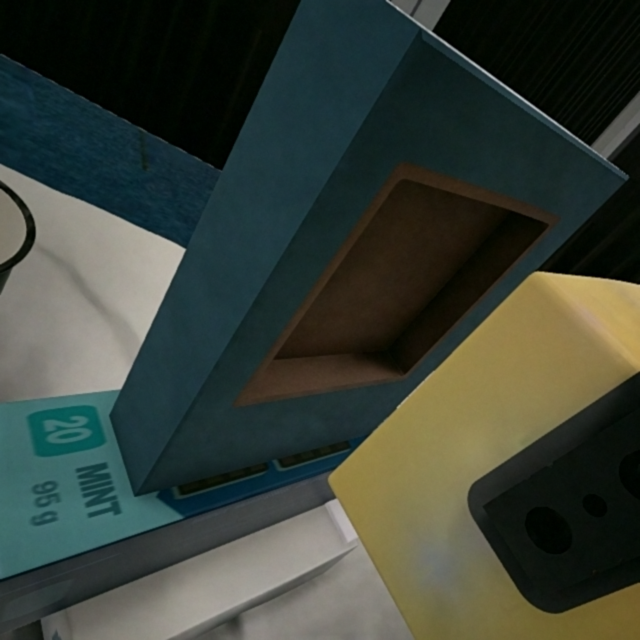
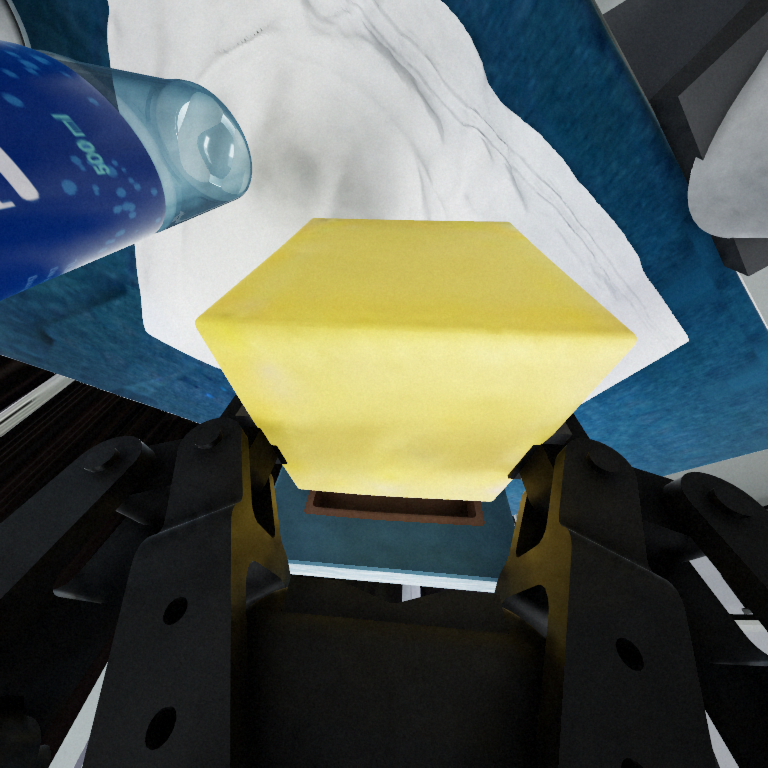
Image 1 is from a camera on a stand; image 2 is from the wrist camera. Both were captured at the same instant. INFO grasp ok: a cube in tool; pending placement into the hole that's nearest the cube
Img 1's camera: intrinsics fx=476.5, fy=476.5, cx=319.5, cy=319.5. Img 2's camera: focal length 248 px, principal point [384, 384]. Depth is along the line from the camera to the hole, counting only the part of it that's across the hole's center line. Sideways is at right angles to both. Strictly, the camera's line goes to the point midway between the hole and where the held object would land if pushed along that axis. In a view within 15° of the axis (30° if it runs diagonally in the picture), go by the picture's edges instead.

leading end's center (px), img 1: [491, 376]
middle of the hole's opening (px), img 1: [404, 308]
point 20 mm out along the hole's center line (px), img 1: [444, 360]
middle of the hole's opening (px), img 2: [396, 441]
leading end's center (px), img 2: [396, 418]
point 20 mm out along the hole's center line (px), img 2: [397, 420]
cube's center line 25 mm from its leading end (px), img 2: [399, 379]
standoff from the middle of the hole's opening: 31.4 mm
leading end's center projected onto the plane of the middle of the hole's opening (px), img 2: [395, 453]
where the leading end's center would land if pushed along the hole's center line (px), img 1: [420, 289]

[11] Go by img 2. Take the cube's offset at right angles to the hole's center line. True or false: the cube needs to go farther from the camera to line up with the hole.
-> True

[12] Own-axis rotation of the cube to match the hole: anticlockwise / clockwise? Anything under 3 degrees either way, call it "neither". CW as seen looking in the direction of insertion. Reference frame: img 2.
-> neither
